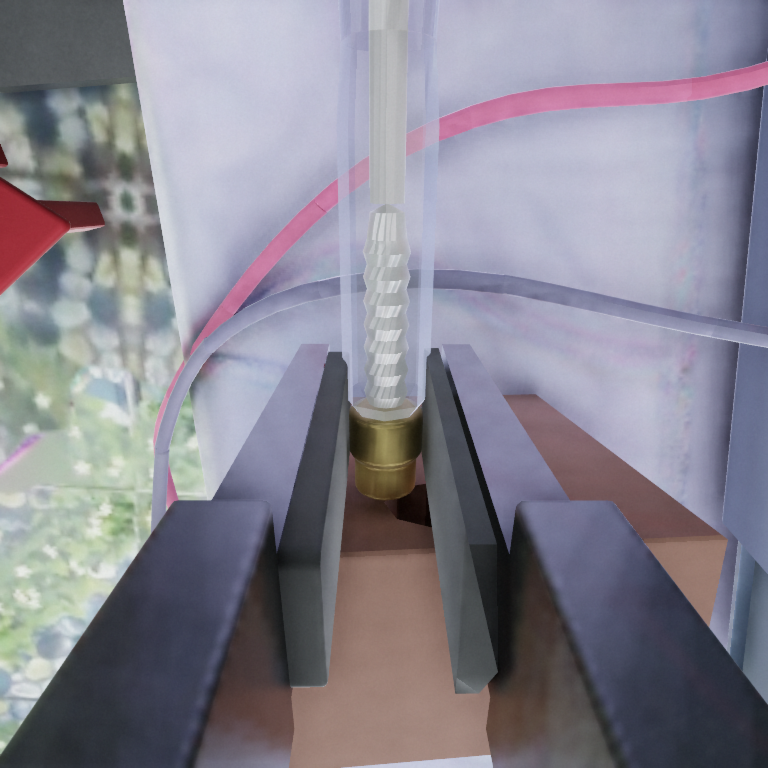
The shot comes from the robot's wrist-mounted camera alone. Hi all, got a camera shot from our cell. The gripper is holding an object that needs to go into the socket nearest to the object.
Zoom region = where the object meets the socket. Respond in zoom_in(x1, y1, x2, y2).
zoom_in(150, 200, 530, 580)
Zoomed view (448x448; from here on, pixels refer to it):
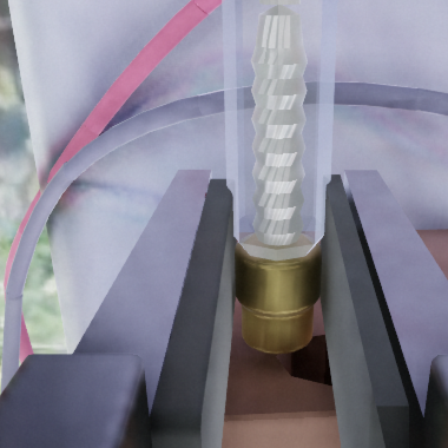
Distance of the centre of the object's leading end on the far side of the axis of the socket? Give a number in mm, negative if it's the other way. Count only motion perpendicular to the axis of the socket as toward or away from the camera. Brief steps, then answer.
Leading end at [277, 339], socket at [328, 357]
Gap along the axis ≈ 2.3 mm
Pushed straight in, it lands at [277, 355]
Its miss has a component of 0.6 px to the far side
Scale that way ≈ 3.72 px/mm
Offset = 0.6 / 3.72 = 0.2 mm
Final answer: +0.2
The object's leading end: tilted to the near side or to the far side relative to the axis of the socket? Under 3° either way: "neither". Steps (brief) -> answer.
Leading end at [277, 339]
30 mm back along its center line: [278, 109]
If it were straight, that would be at [281, 105]
The difference has a component of 2.9 px to the near side
At about 0.94 px/mm, that's 2.9 / 0.94 = 3.1 mm
Its rear end leans asin(3.1 / 30) = 6° that way, so its leading end points to the far side
Final answer: Far side
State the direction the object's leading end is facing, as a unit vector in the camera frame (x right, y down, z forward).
[0.00, 0.93, 0.36]
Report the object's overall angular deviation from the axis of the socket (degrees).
6
